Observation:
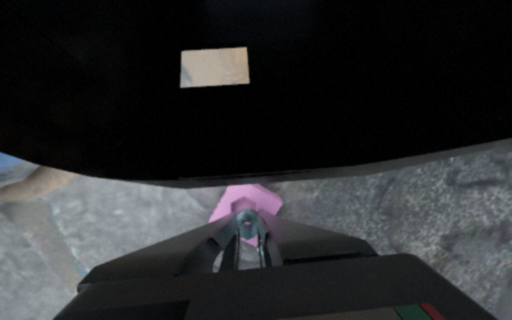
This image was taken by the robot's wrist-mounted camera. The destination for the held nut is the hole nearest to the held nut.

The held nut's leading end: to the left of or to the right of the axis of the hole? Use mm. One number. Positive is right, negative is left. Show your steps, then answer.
Leading end at [247, 218], hole at [243, 210]
Gap along the axis ≈ 14.6 mm
Pushed straight in, it lands at [247, 210]
Its miss has a component of 4.3 px right
Scale that way ≈ 1.31 px/mm
Offset = 4.3 / 1.31 = 3.3 mm
Final answer: 3.3
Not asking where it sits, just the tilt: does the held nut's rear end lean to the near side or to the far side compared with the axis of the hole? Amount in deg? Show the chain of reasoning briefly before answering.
If it were straight, the held nut would be seen about 26° from end-on
It's seen about 28° from end-on
Its rear end leans 28 - 26 = 2° to the far side, so its leading end points to the near side
Final answer: 2° to the far side
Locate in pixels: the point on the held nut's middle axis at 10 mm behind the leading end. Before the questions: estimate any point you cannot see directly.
[247, 226]
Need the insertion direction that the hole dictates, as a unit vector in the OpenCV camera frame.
[-0.04, -0.12, 0.99]
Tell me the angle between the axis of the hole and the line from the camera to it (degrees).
23
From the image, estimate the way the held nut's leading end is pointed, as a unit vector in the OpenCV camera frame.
[-0.03, -0.16, 0.99]
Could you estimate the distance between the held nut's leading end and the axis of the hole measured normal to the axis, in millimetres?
3.4
